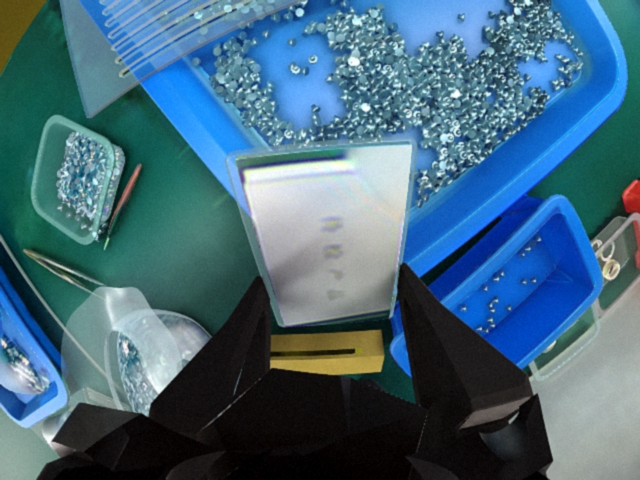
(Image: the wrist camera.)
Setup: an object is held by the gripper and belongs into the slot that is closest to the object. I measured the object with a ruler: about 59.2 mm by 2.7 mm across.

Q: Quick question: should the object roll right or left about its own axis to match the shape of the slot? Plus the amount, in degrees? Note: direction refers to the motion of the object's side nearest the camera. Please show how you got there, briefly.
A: Across its leading end, its midline runs from [279, 326] to [391, 317]
Matched to the slot, that would run from [279, 324] to [391, 318]
So it's rolled about 2° right
Answer: 2° left
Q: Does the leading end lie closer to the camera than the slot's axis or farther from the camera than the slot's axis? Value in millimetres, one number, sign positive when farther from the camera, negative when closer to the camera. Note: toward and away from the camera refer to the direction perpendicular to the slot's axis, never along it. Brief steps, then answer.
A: Leading end at [335, 322], slot at [308, 353]
Gap along the axis ≈ 45.6 mm
Pushed straight in, it lands at [338, 356]
Its miss has a component of 8.7 px closer to the camera
Scale that way ≈ 1.41 px/mm
Offset = 8.7 / 1.41 = 6.2 mm
Answer: -6.2
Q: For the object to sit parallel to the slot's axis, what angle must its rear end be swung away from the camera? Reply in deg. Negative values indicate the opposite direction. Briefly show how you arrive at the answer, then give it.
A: If it were straight, the object would be seen about 29° from end-on
It's seen about 30° from end-on
Its rear end leans 30 - 29 = 1° farther from the camera, so its leading end points closer to the camera
Answer: -1
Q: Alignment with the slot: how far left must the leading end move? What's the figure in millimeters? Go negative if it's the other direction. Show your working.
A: Leading end at [335, 322], slot at [308, 353]
Gap along the axis ≈ 45.6 mm
Pushed straight in, it lands at [338, 356]
Its miss has a component of 29.1 px right
Scale that way ≈ 1.57 px/mm
Offset = 29.1 / 1.57 = 18.5 mm
Answer: 18.5
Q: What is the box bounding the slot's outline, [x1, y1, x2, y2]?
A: [262, 348, 355, 356]
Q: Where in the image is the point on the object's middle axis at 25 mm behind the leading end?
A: [333, 295]
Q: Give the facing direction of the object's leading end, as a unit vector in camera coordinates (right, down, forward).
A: [0.08, 0.70, 0.71]
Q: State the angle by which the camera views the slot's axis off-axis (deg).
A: 24
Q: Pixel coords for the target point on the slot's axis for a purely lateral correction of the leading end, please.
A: [298, 319]
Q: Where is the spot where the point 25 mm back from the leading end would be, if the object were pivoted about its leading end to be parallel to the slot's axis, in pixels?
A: [333, 296]
